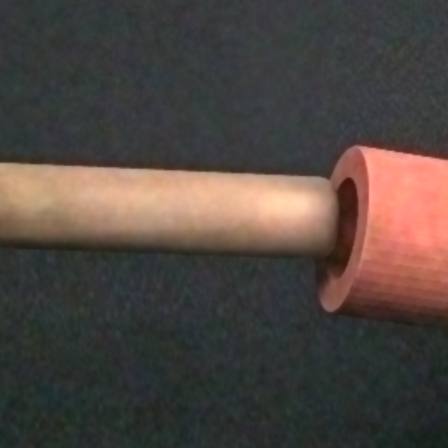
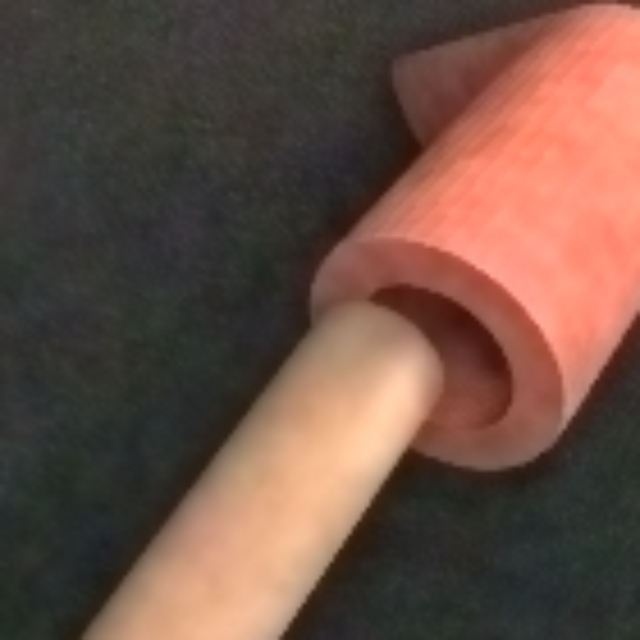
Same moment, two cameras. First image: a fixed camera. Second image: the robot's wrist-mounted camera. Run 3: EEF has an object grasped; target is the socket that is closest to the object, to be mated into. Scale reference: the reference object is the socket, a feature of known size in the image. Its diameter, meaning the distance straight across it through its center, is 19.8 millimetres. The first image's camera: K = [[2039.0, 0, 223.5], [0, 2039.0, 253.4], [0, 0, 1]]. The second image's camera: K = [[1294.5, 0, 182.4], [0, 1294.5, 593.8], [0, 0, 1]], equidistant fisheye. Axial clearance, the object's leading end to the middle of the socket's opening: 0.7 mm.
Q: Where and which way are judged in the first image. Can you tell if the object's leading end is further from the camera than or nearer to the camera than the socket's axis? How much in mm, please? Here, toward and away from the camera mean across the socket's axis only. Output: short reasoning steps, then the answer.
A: The first image: leading end at (331, 218), socket at (341, 229)
The second image: leading end at (387, 343), socket at (432, 359)
Let g be the gap along the axis, d the offset away from the first image's camera, and s the offset downward in the first image
s ≈ -1.8 mm
In the first image it looks 2.1 mm out along the axis: 0.96 g + 0.28 d = 2.1
In the second image it looks -5.0 mm across the axis (right is positive): -0.78 d + 0.63 s = -5.0
Solving: g = 0.7 mm, d = 5.0 mm
=> further, 5.0 mm
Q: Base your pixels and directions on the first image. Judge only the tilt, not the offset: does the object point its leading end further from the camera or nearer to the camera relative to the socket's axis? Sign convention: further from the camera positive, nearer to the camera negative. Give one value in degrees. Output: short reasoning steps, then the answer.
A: If it were straight, the object would be seen about 74° from end-on
It's seen about 75° from end-on
Its tail end leans 75 - 74 = 1° further from the camera, so its leading end points nearer to the camera
=> -1
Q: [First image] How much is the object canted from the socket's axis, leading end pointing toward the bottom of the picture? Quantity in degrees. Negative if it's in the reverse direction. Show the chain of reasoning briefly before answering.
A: Leading end at (331, 218)
50 mm back along its center line: (72, 211)
If it were straight, that would be at (75, 178)
The difference has a component of 33.2 px toward the bottom of the picture
At about 5.39 px/mm, that's 33.2 / 5.39 = 6.2 mm
Its tail end leans asin(6.2 / 50) = 7° that way, so its leading end points toward the top of the picture
=> -7
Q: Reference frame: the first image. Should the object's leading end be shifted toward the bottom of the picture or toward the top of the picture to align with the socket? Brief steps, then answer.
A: Leading end at (331, 218), socket at (341, 229)
Gap along the axis ≈ 0.7 mm
Pushed straight in, it lands at (335, 218)
Its miss has a component of 9.3 px toward the top of the picture
Scale that way ≈ 5.27 px/mm
Offset = 9.3 / 5.27 = 1.8 mm
=> down
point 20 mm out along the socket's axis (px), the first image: (239, 213)
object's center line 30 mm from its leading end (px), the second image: (246, 551)
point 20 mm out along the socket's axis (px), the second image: (339, 479)
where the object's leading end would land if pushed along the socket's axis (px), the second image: (390, 340)
